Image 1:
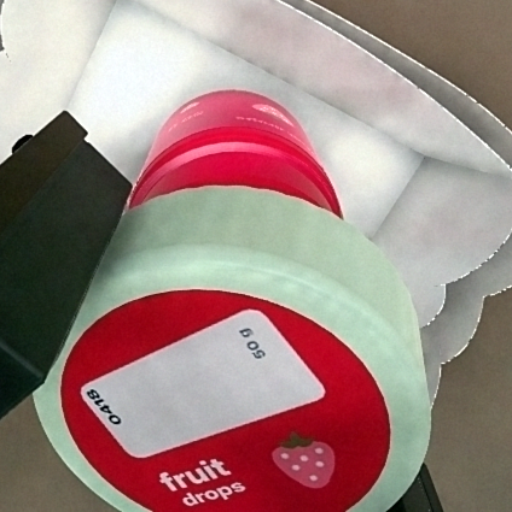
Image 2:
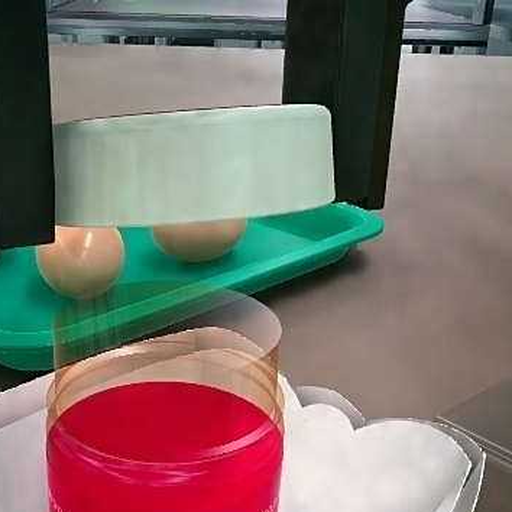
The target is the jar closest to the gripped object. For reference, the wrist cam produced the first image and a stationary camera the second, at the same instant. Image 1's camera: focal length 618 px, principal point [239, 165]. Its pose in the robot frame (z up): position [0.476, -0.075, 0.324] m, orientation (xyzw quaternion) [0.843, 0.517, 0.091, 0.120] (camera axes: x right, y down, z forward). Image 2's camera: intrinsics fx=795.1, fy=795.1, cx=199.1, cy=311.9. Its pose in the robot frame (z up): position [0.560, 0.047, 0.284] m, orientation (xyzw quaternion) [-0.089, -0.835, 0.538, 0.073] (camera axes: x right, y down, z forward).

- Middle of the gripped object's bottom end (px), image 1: [239, 337]
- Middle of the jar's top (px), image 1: [236, 287]
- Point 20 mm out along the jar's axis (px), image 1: [239, 344]
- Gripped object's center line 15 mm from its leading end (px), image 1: [223, 410]
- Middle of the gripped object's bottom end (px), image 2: [191, 209]
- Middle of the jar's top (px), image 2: [167, 321]
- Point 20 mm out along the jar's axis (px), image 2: [168, 230]
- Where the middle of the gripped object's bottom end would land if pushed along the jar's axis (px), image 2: [188, 324]
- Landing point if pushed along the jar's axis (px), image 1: [236, 267]

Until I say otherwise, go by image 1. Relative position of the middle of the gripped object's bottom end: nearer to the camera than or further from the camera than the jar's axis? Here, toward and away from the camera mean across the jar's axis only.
Nearer

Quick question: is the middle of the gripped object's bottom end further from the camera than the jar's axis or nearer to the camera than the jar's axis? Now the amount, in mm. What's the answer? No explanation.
Nearer, 4.4 mm

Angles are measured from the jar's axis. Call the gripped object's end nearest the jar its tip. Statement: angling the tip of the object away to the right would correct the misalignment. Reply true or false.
false

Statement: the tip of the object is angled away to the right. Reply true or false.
true

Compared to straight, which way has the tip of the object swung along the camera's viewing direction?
Toward the camera

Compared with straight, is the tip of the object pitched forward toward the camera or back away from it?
The tip is pitched forward toward the camera.

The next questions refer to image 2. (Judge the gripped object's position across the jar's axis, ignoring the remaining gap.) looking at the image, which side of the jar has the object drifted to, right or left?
right

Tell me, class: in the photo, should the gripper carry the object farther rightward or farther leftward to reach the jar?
It should carry it farther leftward.
